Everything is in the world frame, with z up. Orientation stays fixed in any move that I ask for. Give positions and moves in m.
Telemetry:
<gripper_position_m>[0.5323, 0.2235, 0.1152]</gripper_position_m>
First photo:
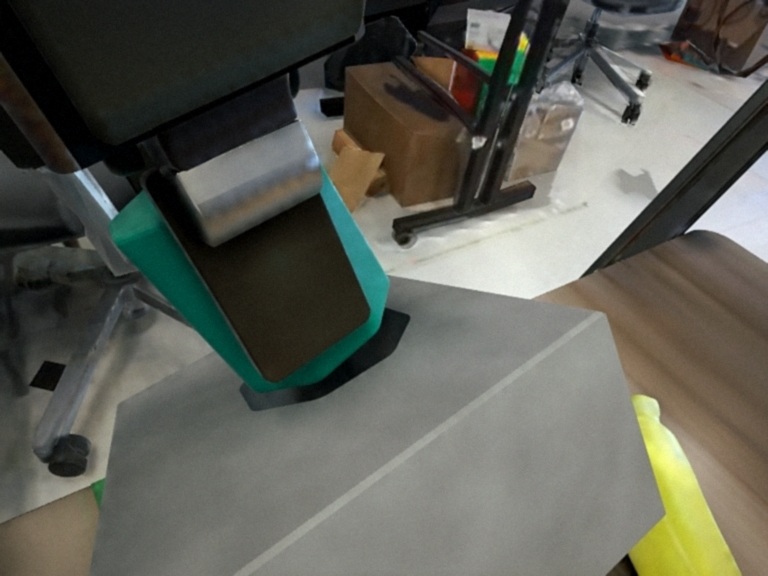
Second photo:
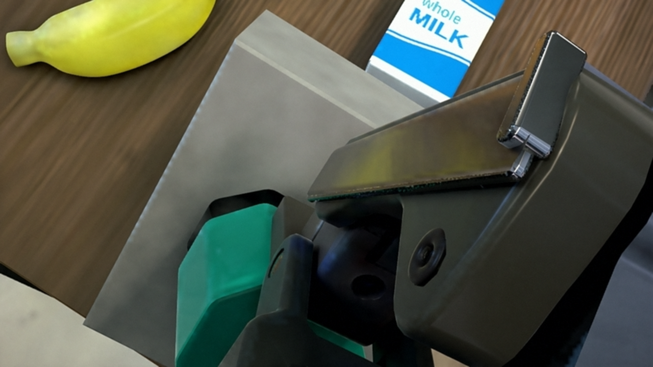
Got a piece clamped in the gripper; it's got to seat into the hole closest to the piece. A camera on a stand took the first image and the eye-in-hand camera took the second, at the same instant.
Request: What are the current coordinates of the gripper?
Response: [0.5323, 0.2235, 0.1152]
